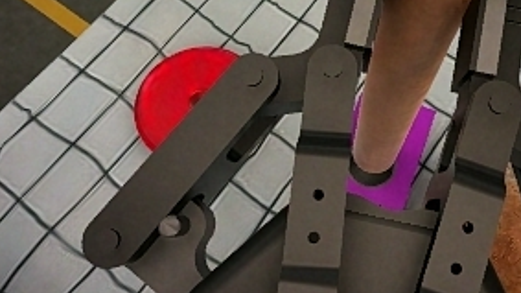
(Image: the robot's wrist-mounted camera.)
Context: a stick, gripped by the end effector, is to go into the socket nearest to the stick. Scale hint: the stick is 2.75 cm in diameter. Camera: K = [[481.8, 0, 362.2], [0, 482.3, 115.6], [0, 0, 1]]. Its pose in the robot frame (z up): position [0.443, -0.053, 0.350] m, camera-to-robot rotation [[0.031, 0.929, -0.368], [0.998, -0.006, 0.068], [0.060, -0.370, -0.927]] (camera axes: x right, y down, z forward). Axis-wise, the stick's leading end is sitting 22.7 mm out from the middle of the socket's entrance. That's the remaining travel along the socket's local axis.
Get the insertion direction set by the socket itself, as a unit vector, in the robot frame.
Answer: [0.00, 0.00, -1.00]

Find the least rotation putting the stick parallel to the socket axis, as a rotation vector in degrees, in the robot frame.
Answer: [1, -1, 0]

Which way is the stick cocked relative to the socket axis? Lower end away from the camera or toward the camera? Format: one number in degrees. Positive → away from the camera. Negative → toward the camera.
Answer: 0.4

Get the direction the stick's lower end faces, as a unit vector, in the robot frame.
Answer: [-0.01, -0.01, -1.00]
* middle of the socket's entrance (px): (371, 163)
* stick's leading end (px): (374, 152)
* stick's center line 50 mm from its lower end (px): (382, 125)
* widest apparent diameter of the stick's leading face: 44 px
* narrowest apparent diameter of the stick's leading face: 41 px
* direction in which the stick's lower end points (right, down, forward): [-0.07, 0.36, 0.93]
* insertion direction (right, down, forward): [-0.06, 0.37, 0.93]
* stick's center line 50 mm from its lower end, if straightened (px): (381, 124)
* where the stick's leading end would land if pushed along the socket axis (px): (371, 162)
